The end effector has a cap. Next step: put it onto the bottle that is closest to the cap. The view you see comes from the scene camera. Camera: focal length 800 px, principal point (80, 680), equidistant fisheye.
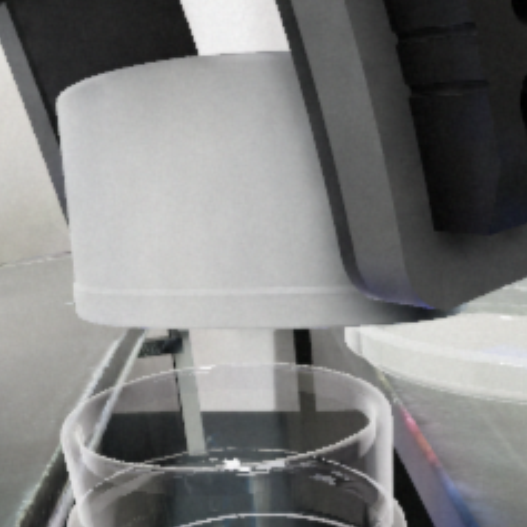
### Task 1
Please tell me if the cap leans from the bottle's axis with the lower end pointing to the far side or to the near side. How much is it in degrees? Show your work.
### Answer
If it were straight, the cap would be seen about 79° from end-on
It's seen about 82° from end-on
Its top leans 82 - 79 = 3° to the far side, so its lower end points to the near side
Final answer: near side, 3 deg
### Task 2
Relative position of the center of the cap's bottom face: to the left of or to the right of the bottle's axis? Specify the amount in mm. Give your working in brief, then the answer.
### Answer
Lower end at (271, 298), bottle at (224, 403)
Gap along the axis ≈ 8.8 mm
Pushed straight on, it lands at (280, 376)
Its miss has a component of 58.6 px right
Scale that way ≈ 9.58 px/mm
Offset = 58.6 / 9.58 = 6.1 mm
Final answer: right, 6.1 mm
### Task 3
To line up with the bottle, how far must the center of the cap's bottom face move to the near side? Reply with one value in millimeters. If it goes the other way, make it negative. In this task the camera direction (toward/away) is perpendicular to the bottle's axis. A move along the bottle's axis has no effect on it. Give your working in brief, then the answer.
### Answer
Lower end at (271, 298), bottle at (224, 403)
Gap along the axis ≈ 8.8 mm
Pushed straight on, it lands at (280, 376)
Its miss has a component of 22.2 px to the far side
Scale that way ≈ 2.75 px/mm
Offset = 22.2 / 2.75 = 8.1 mm
Final answer: 8.1
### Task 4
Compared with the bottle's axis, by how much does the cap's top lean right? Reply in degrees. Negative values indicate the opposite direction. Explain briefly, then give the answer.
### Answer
Lower end at (271, 298)
20 mm back along its center line: (256, 112)
If it were straight, that would be at (245, 112)
The difference has a component of 11.2 px right
At about 10.03 px/mm, that's 11.2 / 10.03 = 1.1 mm
Its top leans asin(1.1 / 20) = 3° that way, so its lower end points left
Final answer: 3
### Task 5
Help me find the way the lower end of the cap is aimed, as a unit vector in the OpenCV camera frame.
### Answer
[0.12, 0.82, 0.55]
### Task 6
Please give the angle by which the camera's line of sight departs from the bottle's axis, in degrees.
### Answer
72 deg
